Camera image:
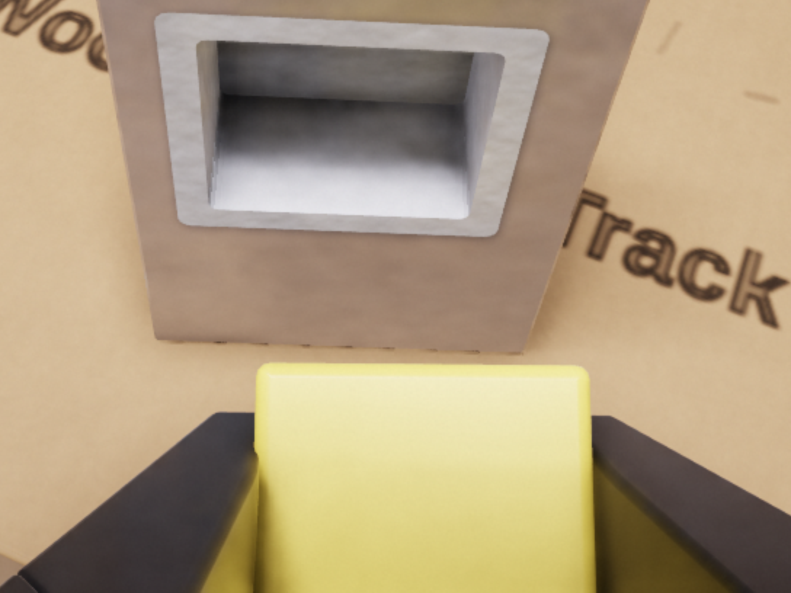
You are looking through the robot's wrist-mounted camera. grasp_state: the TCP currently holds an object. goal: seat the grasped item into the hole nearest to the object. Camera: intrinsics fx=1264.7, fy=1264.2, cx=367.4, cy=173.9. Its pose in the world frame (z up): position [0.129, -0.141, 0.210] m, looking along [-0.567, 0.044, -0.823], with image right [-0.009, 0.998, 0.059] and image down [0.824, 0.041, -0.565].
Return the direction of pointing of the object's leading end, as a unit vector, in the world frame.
[-0.93, -0.02, 0.37]
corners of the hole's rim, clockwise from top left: (195, 39), (507, 53), (468, 219), (209, 209)

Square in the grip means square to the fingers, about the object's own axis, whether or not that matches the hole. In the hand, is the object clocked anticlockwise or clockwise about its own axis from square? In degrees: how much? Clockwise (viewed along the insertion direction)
anticlockwise, 2°

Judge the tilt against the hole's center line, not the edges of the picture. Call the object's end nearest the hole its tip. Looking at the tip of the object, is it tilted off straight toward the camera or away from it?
Toward

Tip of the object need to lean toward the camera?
No
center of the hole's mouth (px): (345, 138)

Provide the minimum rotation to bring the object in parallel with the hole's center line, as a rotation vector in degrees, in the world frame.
[0, -22, -1]

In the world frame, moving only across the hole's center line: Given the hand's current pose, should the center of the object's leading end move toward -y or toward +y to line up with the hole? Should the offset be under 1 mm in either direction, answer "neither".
-y
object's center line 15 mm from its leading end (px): (414, 557)

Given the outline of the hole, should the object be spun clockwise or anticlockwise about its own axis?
clockwise
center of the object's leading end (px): (414, 374)
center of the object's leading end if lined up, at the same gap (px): (339, 372)
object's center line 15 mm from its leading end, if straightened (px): (416, 549)
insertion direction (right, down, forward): [0.01, -0.82, 0.57]
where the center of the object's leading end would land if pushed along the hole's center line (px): (411, 139)
